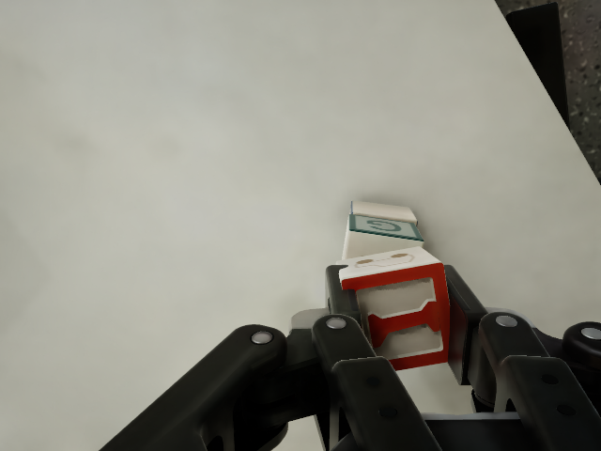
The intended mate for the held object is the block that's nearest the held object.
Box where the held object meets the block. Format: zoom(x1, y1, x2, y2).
zoom(340, 160, 530, 350)
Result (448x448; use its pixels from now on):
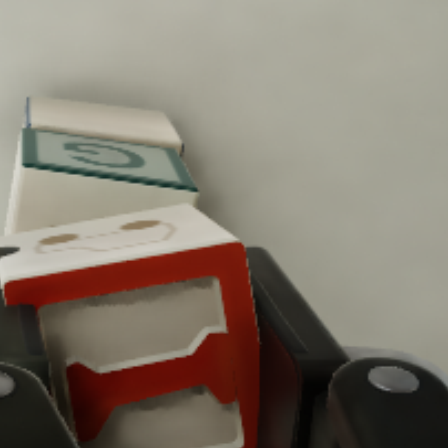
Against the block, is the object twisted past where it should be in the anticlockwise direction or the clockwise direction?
anticlockwise
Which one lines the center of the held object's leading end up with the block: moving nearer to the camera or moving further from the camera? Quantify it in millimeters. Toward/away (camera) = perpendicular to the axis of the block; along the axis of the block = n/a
0.3 mm further
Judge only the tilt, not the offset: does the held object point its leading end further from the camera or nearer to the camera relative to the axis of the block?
further
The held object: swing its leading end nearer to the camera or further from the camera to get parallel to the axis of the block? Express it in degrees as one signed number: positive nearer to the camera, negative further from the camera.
6
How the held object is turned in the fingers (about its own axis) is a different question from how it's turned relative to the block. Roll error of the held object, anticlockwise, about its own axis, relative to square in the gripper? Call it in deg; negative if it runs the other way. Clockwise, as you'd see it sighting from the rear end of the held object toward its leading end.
10
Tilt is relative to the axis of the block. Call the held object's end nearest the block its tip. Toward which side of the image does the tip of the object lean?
Left
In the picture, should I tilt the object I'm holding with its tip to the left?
No
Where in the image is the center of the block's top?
[96, 260]
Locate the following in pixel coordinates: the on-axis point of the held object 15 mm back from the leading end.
[122, 344]
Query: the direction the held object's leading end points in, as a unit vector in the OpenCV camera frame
[0.01, -0.12, 0.99]
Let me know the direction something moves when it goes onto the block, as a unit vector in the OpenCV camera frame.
[0.09, -0.24, 0.97]
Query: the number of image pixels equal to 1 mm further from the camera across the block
5.6
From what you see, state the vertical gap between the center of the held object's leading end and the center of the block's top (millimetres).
26.9
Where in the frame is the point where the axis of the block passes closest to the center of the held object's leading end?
[107, 319]
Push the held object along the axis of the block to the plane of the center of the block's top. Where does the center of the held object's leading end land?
[94, 259]
